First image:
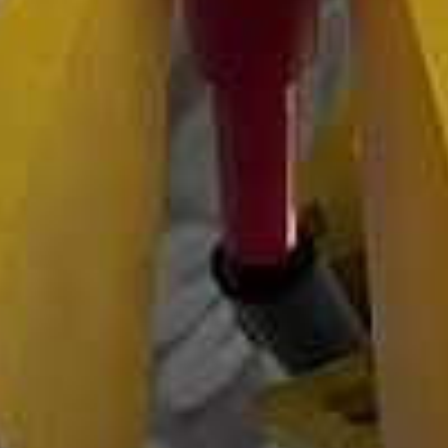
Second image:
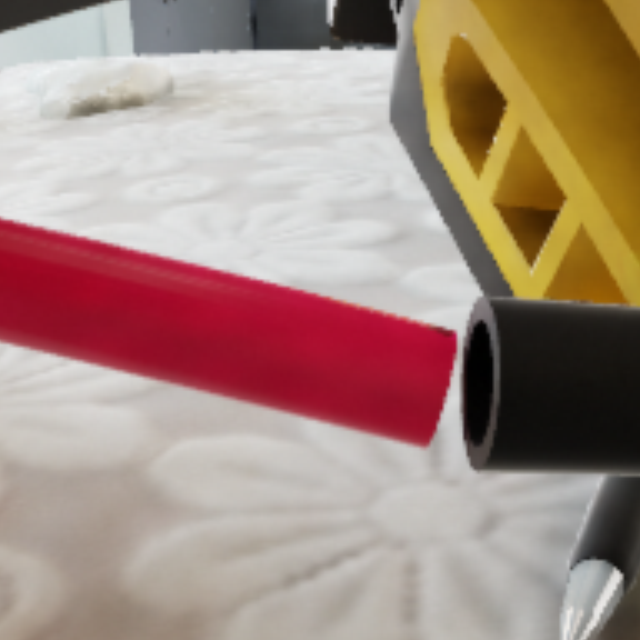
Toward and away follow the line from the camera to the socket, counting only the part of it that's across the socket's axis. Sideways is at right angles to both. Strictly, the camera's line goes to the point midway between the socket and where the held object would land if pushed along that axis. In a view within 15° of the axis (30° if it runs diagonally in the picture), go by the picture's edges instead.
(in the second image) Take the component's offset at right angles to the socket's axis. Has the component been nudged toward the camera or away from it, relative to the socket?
Away from it
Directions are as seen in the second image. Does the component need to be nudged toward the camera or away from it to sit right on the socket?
Toward it
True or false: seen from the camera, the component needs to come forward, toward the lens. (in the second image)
True
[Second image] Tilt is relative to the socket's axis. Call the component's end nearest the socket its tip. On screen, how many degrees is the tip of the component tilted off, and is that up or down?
13°, down
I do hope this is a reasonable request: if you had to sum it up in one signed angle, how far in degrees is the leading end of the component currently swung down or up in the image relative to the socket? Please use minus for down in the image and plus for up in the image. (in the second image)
-13°
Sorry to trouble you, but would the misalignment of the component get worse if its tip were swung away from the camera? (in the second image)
No
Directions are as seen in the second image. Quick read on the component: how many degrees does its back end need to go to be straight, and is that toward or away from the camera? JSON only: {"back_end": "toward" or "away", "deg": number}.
{"back_end": "toward", "deg": 4}
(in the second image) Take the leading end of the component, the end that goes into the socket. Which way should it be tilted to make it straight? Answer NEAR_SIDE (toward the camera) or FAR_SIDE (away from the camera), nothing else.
FAR_SIDE
